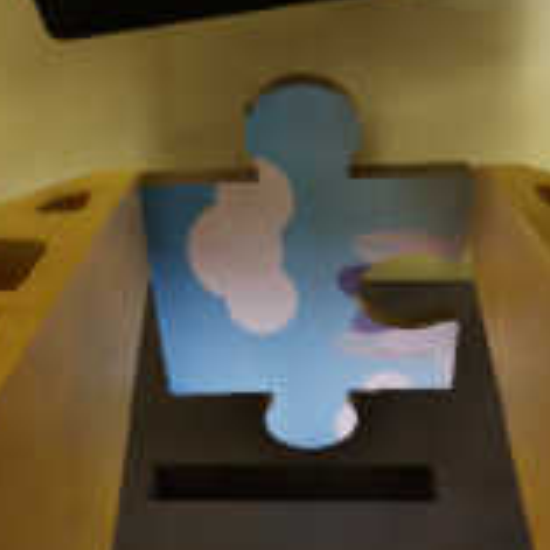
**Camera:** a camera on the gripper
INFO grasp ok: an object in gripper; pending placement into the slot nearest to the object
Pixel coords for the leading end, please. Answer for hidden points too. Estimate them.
[311, 439]
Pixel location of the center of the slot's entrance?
[291, 482]
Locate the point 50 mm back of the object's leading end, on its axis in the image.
[304, 207]
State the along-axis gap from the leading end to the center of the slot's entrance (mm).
5.0 mm
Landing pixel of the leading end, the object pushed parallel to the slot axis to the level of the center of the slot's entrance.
[310, 458]
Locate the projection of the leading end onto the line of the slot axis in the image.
[292, 464]
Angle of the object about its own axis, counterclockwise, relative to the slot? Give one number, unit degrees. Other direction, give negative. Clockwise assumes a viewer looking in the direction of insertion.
0
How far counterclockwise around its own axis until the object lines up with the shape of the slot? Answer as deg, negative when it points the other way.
0
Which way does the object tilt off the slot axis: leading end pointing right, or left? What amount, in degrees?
Right, 2 degrees
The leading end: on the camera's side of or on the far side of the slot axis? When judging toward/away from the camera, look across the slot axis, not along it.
Far side
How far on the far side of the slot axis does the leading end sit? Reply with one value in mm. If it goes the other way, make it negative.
4.0
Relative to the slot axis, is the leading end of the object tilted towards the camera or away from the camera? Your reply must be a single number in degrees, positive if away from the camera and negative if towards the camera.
1
